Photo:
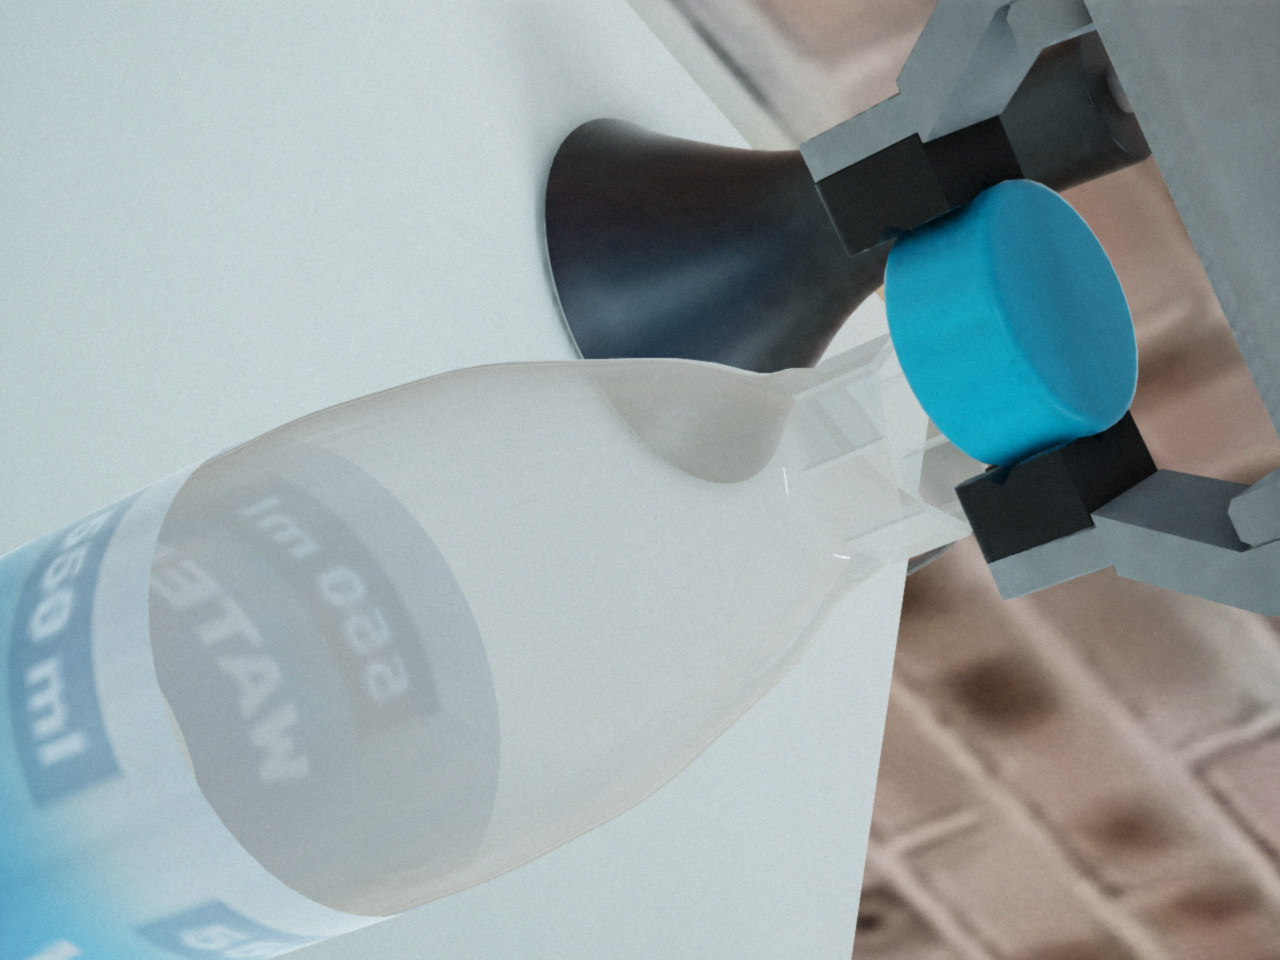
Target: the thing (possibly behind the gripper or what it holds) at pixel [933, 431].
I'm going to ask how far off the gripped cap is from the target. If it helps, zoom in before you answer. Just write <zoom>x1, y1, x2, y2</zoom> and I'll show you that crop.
<zoom>620, 20, 1280, 680</zoom>
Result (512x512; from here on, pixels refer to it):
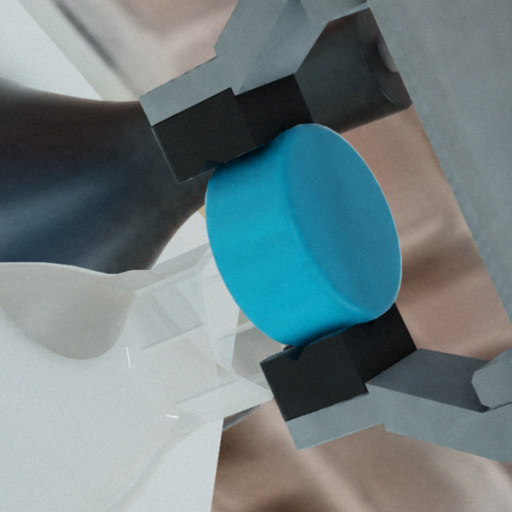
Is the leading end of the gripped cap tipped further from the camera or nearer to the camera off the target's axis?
further
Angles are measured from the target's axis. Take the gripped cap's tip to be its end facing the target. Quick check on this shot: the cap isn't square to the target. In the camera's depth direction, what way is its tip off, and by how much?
Away from the camera, 5°
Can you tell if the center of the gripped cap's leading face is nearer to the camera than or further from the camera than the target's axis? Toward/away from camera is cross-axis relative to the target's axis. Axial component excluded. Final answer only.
further
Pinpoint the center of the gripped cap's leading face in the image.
(264, 252)
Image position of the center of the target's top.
(243, 318)
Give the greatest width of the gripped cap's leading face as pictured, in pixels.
204
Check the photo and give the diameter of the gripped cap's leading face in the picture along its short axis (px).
102
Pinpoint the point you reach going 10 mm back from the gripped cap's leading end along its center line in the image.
(318, 229)
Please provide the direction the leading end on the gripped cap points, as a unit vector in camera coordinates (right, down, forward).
[-0.73, 0.31, 0.60]
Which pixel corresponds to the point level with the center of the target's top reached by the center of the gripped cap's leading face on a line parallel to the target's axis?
(237, 263)
